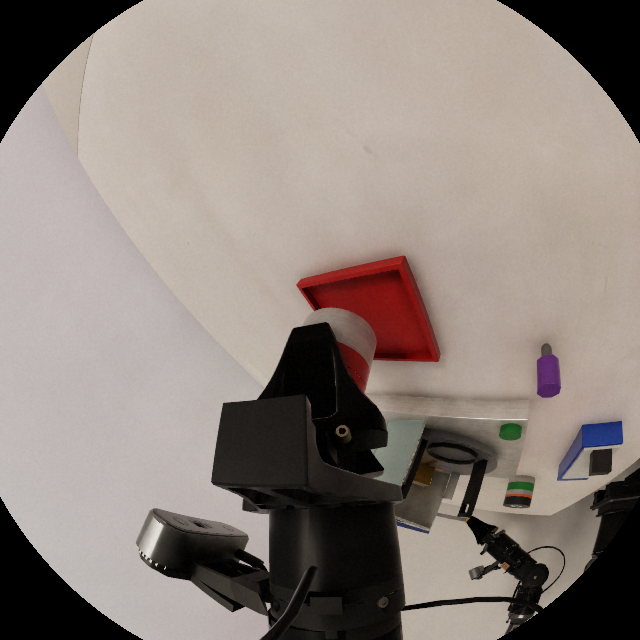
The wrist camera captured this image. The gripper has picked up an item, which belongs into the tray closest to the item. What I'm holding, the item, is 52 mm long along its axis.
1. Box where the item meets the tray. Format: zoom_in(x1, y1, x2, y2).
zoom_in(170, 180, 430, 440)
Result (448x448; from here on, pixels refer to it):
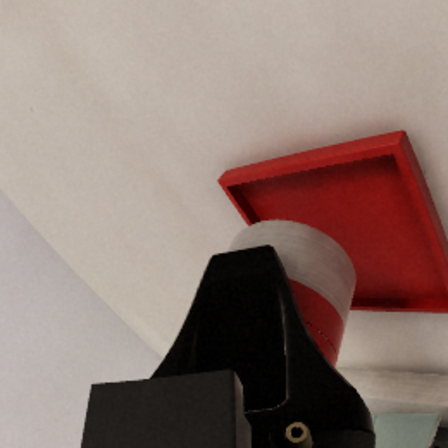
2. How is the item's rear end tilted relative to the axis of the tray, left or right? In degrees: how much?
Right, 9°
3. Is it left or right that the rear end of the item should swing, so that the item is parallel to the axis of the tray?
Left
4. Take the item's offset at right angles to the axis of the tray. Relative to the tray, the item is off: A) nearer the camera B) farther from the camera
A
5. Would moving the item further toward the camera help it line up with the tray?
No
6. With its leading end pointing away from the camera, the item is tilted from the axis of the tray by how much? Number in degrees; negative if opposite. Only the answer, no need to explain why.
5
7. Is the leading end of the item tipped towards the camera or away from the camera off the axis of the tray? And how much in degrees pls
Away, 5°
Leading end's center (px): (292, 265)
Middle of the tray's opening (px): (341, 247)
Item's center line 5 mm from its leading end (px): (289, 274)
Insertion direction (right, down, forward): [0.47, -0.69, 0.55]
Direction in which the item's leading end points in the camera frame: [0.31, -0.70, 0.64]
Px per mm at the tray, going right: 2.3
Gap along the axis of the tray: 22.3 mm
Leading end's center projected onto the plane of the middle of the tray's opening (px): (314, 227)
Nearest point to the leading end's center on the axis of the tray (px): (321, 286)
